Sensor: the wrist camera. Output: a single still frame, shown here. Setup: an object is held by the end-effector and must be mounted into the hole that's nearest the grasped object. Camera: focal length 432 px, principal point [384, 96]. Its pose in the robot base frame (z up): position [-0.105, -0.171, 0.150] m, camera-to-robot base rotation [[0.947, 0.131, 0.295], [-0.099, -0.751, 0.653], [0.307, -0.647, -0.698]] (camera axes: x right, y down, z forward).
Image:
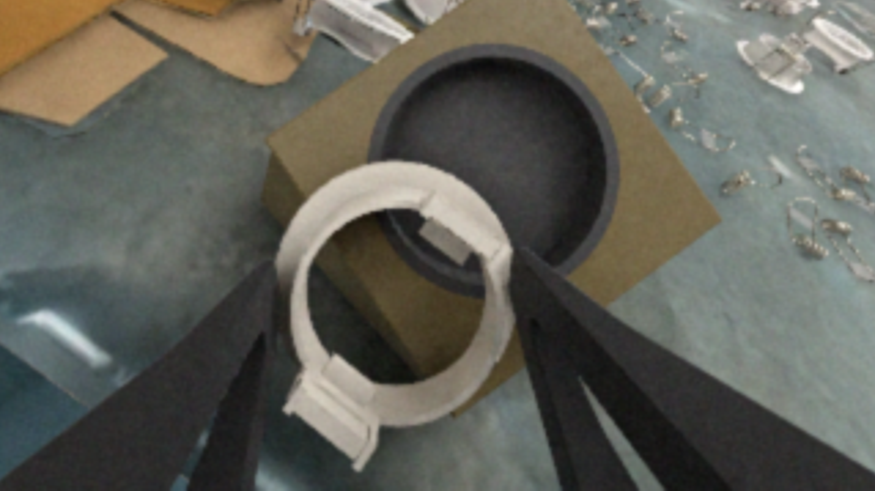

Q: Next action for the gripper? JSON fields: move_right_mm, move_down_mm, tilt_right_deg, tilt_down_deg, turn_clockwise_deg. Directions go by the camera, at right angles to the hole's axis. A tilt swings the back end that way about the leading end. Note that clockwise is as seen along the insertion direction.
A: {"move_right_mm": 27.5, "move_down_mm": -28.0, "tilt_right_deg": 1, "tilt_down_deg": 5, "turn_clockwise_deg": 0}

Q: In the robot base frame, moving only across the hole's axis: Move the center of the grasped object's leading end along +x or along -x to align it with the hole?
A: +x

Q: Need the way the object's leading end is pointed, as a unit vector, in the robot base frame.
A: [0.31, 0.55, -0.78]

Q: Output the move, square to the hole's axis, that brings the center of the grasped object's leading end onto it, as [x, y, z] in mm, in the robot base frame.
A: [22.9, 19.6, 25.2]

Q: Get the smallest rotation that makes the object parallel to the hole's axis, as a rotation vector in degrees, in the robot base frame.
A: [4, 0, 2]

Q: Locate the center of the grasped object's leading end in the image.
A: [395, 283]

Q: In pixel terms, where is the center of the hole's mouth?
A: [494, 169]

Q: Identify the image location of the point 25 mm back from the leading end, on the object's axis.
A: [399, 322]

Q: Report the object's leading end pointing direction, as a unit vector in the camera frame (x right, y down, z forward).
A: [0.00, 0.13, 0.99]

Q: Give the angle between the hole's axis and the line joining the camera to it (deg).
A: 17°

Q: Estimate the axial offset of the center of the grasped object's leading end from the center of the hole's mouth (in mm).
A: 6.6 mm

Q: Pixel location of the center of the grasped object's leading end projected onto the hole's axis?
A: [501, 172]

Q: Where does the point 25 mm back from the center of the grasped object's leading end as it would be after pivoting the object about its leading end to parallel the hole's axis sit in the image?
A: [401, 333]

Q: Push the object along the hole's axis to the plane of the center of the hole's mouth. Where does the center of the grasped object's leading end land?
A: [394, 274]

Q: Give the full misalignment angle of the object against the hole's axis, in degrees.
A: 5°
